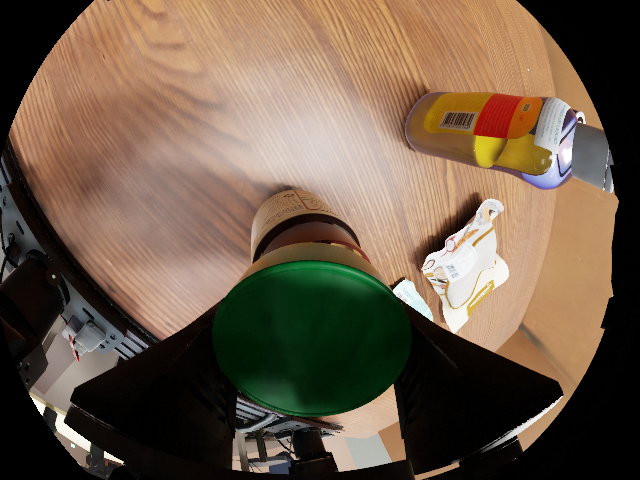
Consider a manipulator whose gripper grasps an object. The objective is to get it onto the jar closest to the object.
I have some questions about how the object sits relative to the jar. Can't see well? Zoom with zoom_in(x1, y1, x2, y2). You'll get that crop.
zoom_in(210, 130, 530, 450)
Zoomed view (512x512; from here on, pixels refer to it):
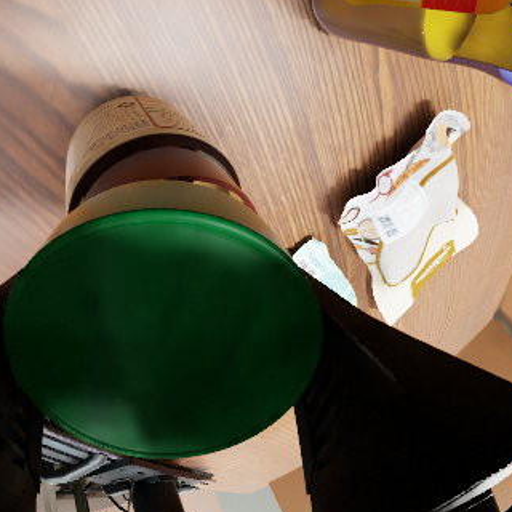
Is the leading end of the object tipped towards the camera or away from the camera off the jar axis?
away
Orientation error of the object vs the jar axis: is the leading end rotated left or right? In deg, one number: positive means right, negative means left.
9
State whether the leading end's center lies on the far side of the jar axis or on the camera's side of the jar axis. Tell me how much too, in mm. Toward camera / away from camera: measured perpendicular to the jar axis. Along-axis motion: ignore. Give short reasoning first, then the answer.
Leading end at (163, 310), jar at (176, 259)
Gap along the axis ≈ 23.2 mm
Pushed straight on, it lands at (144, 255)
Its miss has a component of 15.7 px towards the camera
Scale that way ≈ 2.41 px/mm
Offset = 15.7 / 2.41 = 6.5 mm
So: camera's side, 6.5 mm
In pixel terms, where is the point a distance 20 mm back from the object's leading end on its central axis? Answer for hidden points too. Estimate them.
(162, 359)
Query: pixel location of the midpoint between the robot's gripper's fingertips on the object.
(164, 286)
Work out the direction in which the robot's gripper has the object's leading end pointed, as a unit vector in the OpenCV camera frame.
[-0.02, -0.18, 0.98]
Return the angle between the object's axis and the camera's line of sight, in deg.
32°
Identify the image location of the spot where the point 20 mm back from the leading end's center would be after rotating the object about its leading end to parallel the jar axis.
(186, 373)
